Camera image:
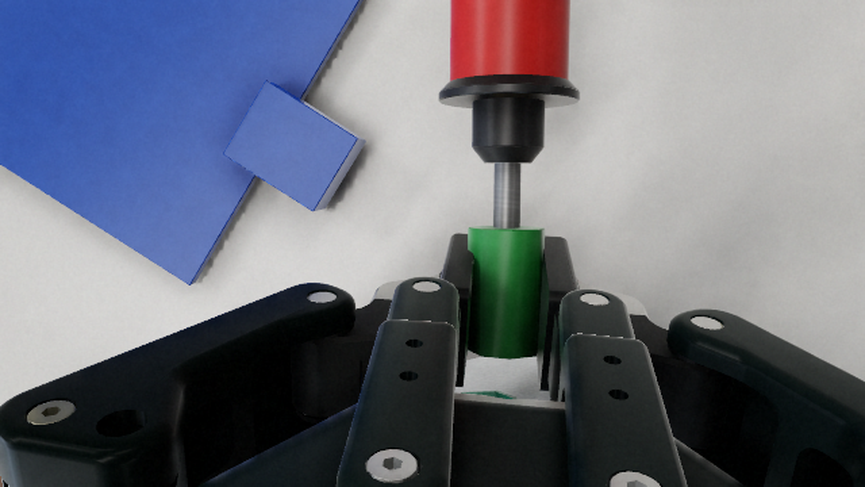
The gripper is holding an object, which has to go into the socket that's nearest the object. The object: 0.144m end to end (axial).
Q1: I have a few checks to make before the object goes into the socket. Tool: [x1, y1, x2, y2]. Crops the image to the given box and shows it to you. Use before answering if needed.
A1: [400, 137, 750, 487]
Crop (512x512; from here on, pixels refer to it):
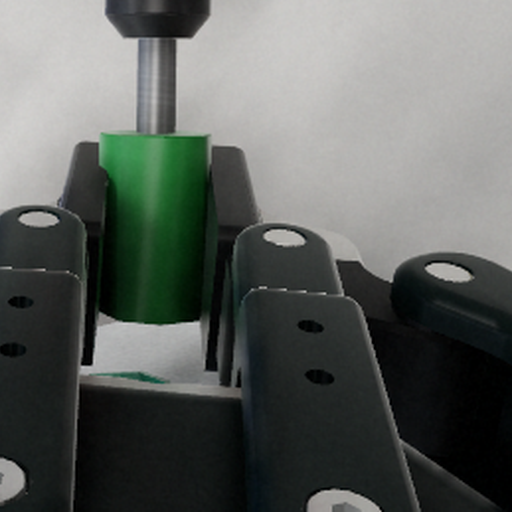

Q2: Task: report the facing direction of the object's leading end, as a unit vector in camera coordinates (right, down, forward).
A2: [-0.01, 1.00, 0.08]

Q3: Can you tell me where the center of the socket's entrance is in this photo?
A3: (95, 393)

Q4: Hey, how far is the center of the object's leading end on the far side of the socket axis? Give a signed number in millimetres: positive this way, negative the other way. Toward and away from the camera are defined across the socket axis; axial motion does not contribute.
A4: 3.1

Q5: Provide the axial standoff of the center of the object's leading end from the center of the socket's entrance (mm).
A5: 10.5 mm

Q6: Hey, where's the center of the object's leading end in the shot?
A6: (153, 312)

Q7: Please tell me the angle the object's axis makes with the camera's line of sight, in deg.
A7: 77°

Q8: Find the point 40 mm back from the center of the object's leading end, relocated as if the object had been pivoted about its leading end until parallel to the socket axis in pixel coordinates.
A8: (114, 57)

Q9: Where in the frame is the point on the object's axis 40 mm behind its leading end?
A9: (157, 54)

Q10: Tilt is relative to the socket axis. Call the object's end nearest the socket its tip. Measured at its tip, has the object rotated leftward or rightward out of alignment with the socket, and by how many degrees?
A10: Leftward, 9°

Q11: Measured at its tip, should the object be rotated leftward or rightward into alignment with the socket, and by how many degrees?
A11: Rightward, 9°
